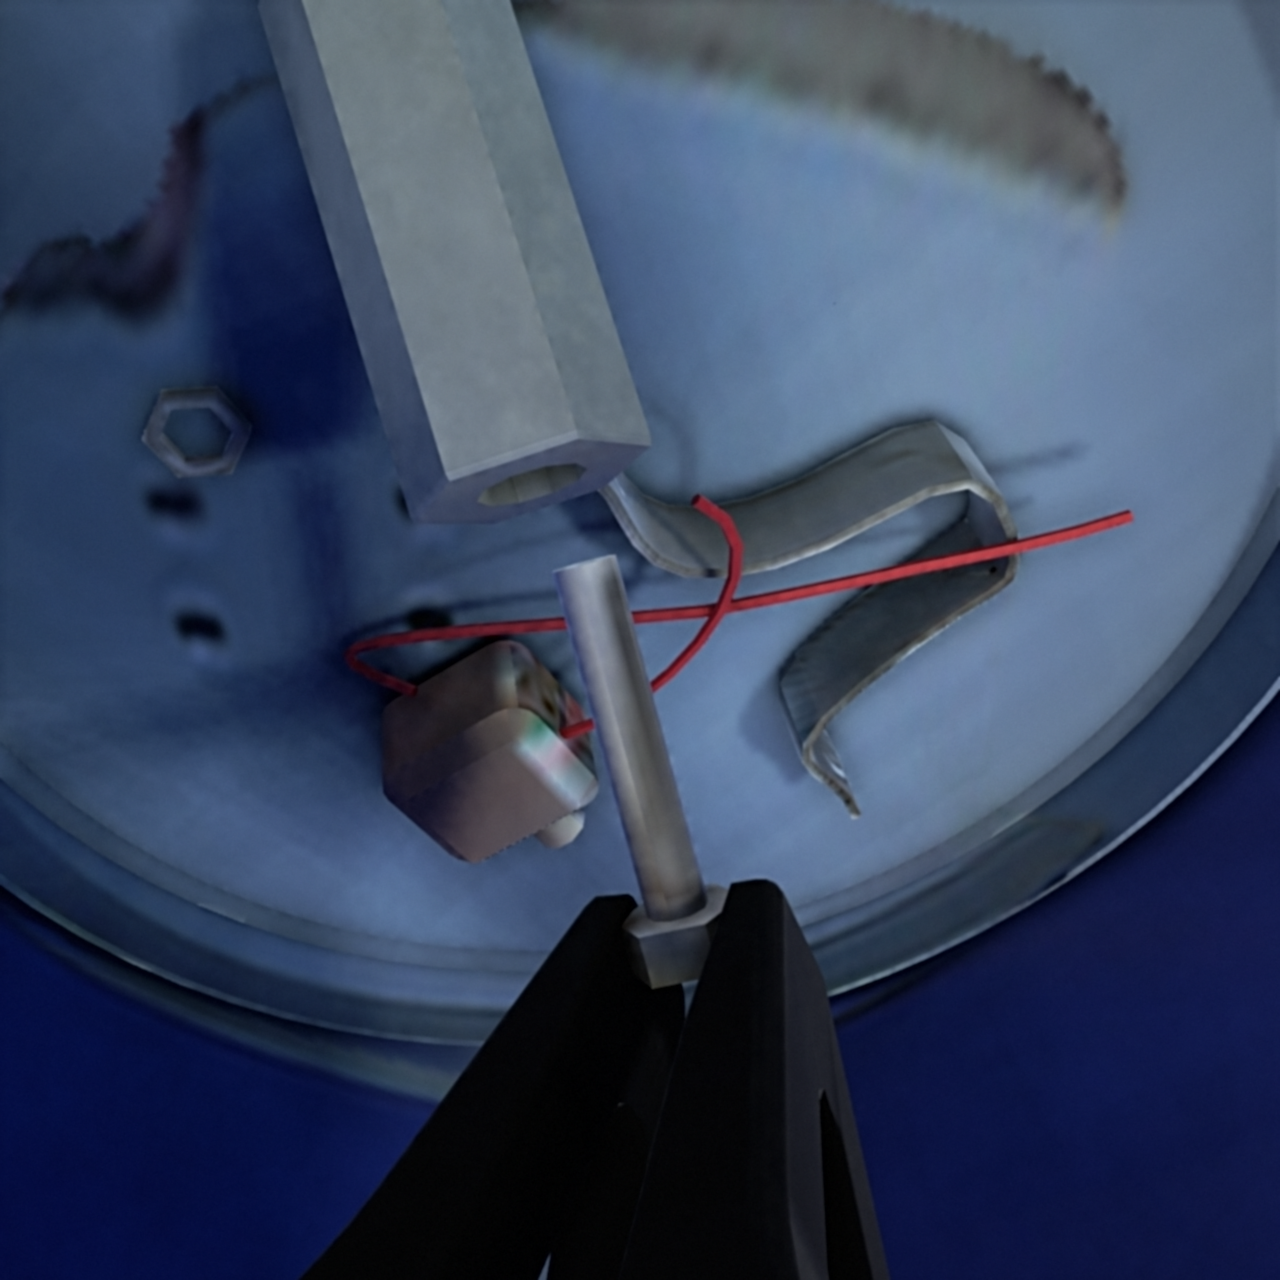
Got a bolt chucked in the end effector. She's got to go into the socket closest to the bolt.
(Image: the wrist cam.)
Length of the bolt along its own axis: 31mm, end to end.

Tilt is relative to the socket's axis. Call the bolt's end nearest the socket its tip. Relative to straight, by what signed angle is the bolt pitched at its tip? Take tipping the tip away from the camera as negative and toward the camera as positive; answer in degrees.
+14°
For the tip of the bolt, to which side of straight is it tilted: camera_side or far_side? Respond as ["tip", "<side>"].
["tip", "camera_side"]
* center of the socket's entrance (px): x=532, y=485
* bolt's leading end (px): x=583, y=563
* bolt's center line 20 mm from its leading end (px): x=654, y=821
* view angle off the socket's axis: 76 degrees
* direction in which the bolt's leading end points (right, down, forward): [-0.26, -0.96, -0.12]
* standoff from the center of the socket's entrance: 7 mm
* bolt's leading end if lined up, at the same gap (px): x=559, y=570
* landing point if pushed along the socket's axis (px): x=557, y=477
